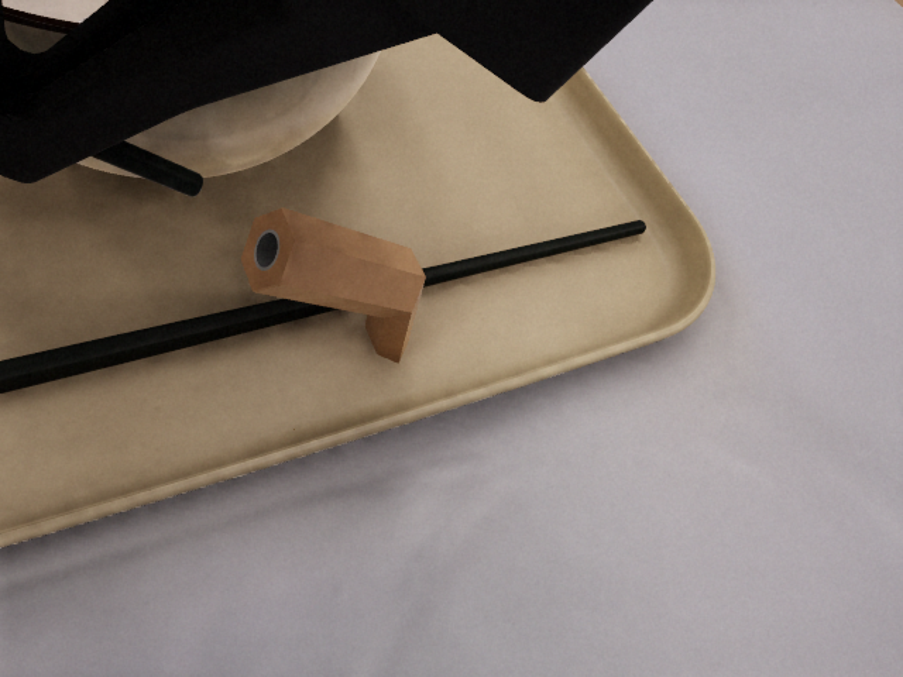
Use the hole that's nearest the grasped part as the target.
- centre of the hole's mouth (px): (266, 250)
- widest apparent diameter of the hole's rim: 35 px
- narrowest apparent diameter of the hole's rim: 20 px
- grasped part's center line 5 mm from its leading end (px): (171, 175)
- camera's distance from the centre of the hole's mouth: 13.7 cm
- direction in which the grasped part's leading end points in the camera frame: [0.72, 0.26, 0.65]
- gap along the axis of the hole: 14 mm
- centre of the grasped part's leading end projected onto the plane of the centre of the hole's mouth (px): (268, 208)
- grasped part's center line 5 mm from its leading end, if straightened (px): (173, 178)

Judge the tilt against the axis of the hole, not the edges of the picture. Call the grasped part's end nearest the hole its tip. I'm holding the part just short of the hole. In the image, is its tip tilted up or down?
Down

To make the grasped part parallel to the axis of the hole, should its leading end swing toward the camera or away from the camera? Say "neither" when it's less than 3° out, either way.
away

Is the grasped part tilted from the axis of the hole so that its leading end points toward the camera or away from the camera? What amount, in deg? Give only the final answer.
toward, 10°

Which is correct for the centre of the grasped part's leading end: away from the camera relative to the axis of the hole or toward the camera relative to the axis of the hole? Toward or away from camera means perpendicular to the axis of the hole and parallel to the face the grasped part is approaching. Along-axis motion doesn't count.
away

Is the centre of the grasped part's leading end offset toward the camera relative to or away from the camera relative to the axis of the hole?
away
